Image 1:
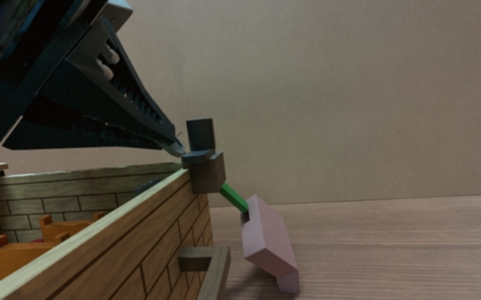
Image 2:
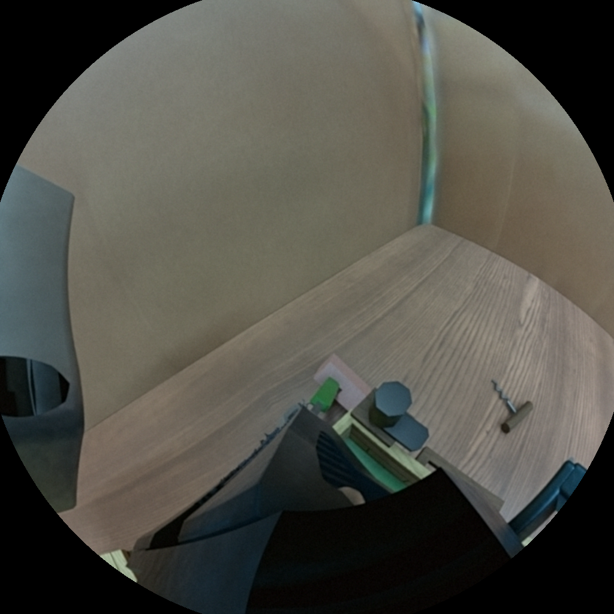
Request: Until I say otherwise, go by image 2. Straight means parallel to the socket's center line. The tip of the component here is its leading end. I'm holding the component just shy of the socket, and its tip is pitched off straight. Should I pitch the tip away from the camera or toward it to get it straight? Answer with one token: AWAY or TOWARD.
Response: TOWARD
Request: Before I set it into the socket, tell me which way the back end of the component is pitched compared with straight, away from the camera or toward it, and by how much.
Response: Toward the camera by 2.6°
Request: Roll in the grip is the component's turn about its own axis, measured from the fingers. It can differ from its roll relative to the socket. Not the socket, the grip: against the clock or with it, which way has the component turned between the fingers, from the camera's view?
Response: against
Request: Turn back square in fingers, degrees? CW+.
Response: +6.7°
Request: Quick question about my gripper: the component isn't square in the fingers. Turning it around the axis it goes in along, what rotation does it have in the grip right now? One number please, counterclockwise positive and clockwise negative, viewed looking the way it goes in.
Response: 6.7°
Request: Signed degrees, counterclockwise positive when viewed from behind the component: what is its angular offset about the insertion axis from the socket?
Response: +7.2
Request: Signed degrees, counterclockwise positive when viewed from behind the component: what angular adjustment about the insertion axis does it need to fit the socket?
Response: -7.2
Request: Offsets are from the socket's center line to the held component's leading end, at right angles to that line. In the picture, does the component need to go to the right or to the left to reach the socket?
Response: It needs to go to the right.
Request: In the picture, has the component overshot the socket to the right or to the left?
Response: It has overshot to the left.
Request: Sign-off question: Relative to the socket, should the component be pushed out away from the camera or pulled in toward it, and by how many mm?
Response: Out away from the camera, 6 mm
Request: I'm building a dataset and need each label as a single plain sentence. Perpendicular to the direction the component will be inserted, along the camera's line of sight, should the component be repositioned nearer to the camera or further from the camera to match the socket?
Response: It should be repositioned further from the camera.
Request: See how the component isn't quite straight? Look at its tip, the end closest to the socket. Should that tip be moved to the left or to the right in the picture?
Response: Left
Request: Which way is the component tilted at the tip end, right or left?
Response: Right
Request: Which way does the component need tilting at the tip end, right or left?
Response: Left
